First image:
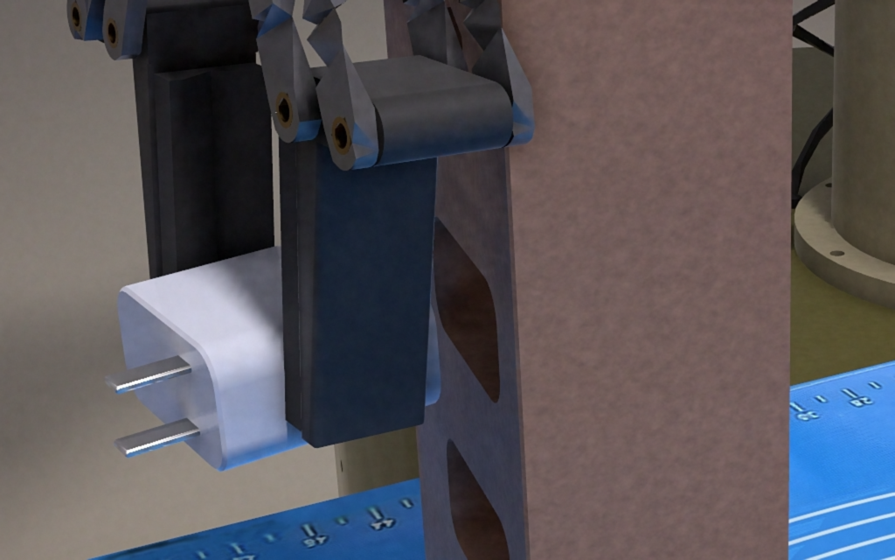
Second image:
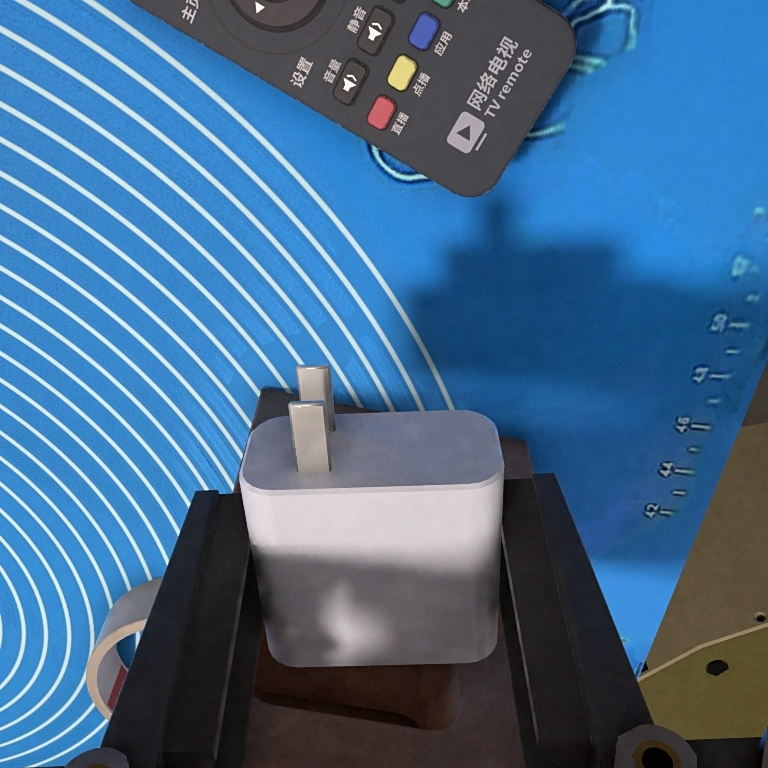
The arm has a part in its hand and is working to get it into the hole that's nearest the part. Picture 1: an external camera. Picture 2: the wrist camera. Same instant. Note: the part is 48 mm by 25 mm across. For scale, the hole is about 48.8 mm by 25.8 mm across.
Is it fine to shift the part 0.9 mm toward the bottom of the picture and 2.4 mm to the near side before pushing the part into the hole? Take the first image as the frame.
No. Tilt the part's tail end 7° toward the top of the picture and 14° to the far side, pivoting on its leading end. Then make that move, and push it straight in.
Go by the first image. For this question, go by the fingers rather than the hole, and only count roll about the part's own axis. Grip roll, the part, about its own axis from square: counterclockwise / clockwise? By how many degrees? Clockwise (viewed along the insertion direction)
clockwise, 1°
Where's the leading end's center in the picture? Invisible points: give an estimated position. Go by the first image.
(378, 315)
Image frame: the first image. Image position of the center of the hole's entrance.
(463, 306)
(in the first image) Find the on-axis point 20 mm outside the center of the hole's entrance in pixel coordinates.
(365, 322)
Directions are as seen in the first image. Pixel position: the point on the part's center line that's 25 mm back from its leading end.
(264, 348)
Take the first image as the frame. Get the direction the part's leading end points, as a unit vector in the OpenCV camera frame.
[0.86, -0.25, 0.45]
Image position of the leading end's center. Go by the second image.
(382, 618)
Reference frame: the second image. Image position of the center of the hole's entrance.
(354, 667)
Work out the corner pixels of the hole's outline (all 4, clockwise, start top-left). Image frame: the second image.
(256, 605), (455, 640), (462, 735), (237, 699)
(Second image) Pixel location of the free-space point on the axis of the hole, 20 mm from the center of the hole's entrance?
(374, 606)
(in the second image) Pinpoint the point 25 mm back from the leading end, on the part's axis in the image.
(376, 530)
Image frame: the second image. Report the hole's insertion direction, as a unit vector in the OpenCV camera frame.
[-0.23, 0.83, 0.51]
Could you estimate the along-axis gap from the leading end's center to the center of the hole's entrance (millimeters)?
16.8 mm
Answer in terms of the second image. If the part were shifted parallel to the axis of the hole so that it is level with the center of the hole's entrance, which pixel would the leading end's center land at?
(366, 669)
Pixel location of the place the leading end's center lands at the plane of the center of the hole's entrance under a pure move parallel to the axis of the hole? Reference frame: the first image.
(460, 302)
